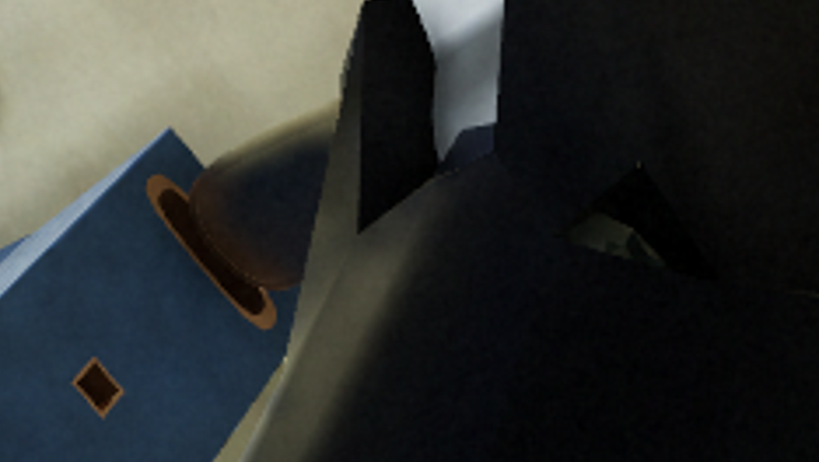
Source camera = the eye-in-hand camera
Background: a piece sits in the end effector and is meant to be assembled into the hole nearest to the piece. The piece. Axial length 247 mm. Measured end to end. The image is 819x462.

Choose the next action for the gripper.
Swing the piece's back end 22° to the far side, pivoting on its leading end. Then slide it straight in.
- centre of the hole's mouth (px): (211, 251)
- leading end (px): (222, 248)
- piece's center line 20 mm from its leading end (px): (279, 208)
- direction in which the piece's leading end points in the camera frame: [-0.54, 0.48, 0.69]
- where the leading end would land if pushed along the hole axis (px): (212, 255)
